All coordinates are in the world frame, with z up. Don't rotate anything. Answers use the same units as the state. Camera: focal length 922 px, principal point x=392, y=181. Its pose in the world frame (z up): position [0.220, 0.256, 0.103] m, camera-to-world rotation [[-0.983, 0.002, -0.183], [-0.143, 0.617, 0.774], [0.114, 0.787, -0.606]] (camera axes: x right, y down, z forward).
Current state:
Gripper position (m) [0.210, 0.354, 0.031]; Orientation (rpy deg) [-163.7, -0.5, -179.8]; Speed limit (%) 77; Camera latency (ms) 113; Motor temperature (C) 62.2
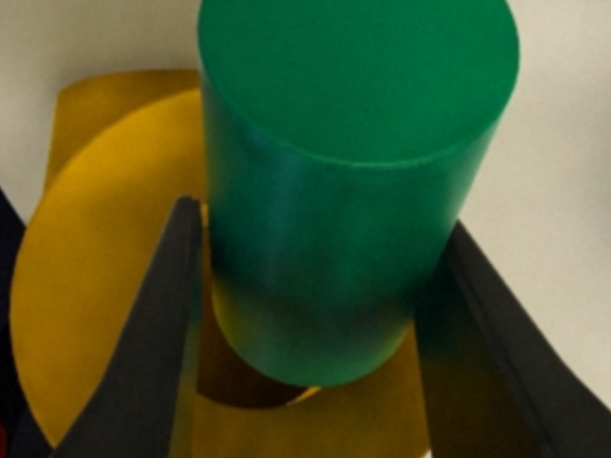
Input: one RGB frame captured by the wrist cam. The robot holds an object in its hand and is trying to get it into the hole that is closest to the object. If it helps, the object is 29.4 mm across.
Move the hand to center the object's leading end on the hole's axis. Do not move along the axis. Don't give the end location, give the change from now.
[0.007, -0.001, 0.001]
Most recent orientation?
[-163.7, -0.5, -179.8]
